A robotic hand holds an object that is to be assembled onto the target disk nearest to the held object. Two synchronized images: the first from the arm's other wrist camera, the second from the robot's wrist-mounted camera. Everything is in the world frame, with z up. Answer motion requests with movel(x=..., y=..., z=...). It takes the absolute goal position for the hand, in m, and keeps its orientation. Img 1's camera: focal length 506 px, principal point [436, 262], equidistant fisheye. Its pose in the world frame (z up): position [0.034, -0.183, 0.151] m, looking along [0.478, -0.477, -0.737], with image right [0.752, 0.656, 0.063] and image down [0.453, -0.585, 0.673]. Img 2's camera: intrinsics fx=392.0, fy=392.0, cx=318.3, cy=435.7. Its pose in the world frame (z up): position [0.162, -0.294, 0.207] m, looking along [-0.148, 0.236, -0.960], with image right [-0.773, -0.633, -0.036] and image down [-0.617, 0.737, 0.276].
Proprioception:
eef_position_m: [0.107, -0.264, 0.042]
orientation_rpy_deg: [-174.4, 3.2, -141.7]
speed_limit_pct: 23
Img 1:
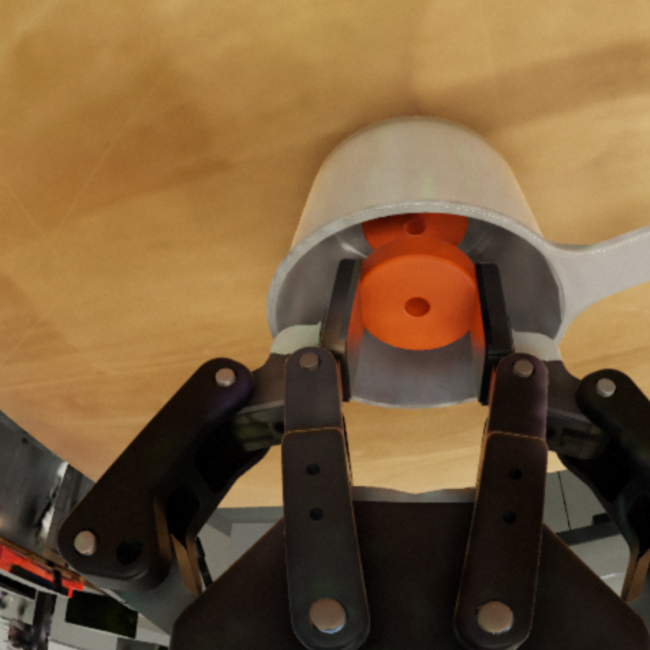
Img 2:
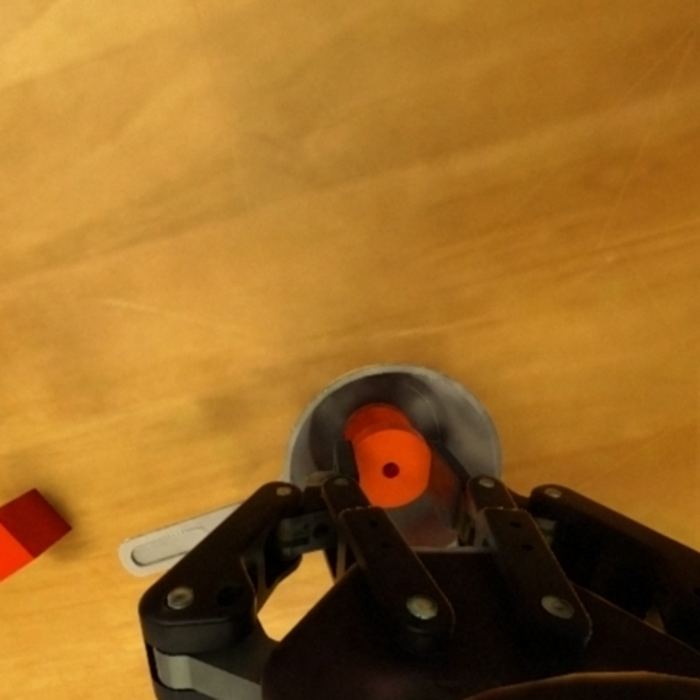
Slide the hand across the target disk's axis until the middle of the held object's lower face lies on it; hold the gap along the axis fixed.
movel(x=0.107, y=-0.264, z=0.042)
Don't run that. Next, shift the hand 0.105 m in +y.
movel(x=0.107, y=-0.159, z=0.042)
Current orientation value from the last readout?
[-174.4, 3.2, -141.7]
